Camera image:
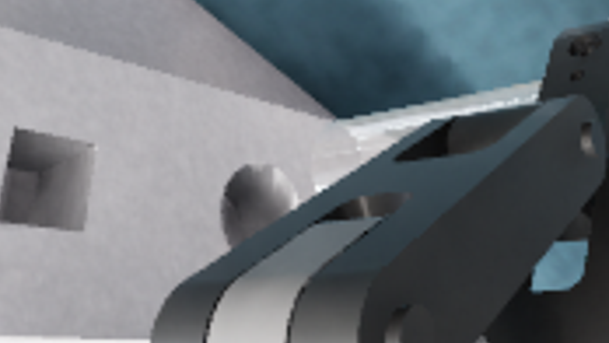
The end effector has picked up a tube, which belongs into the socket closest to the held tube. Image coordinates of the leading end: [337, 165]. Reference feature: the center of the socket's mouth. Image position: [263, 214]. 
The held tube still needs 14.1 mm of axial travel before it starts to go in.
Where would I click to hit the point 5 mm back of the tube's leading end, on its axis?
[353, 162]
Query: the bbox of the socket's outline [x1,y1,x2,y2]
[221, 162, 301, 270]
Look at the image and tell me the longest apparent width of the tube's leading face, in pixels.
88
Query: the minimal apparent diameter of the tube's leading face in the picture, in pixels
53
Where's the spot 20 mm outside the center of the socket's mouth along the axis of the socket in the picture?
[324, 191]
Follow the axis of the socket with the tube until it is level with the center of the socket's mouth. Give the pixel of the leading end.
[296, 181]
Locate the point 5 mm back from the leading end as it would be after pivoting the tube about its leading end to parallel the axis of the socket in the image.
[352, 159]
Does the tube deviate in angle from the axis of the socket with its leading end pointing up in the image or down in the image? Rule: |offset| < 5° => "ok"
Up
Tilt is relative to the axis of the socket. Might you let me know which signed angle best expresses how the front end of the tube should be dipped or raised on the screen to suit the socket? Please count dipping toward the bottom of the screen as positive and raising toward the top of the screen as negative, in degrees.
+9°
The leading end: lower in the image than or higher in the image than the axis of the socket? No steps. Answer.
Higher
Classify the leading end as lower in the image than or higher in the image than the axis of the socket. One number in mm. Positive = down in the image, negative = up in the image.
-4
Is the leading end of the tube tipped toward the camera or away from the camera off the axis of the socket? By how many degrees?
3° toward
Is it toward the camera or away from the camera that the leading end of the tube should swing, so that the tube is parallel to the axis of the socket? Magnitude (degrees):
3° away
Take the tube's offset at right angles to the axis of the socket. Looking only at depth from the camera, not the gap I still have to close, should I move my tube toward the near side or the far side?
Toward the near side.
